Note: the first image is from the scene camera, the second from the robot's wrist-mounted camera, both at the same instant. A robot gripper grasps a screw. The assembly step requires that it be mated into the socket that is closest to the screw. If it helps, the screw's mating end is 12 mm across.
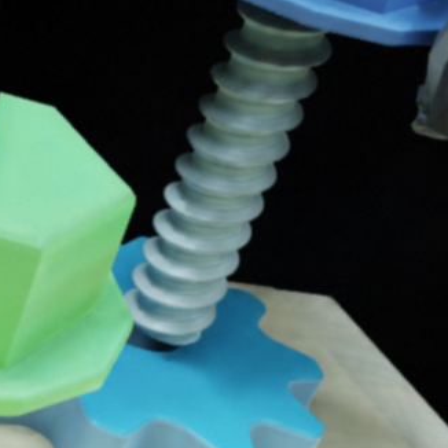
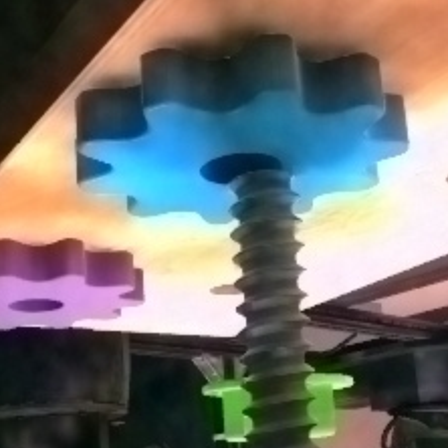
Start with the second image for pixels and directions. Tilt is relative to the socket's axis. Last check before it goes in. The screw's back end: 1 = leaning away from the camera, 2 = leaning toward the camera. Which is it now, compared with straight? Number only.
1

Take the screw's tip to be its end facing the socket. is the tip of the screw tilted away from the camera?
no

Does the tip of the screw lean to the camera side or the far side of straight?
It leans to the camera side, by 5°.

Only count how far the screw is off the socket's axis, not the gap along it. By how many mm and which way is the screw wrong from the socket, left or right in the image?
2.9 mm right

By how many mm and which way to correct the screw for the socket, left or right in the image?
2.9 mm left
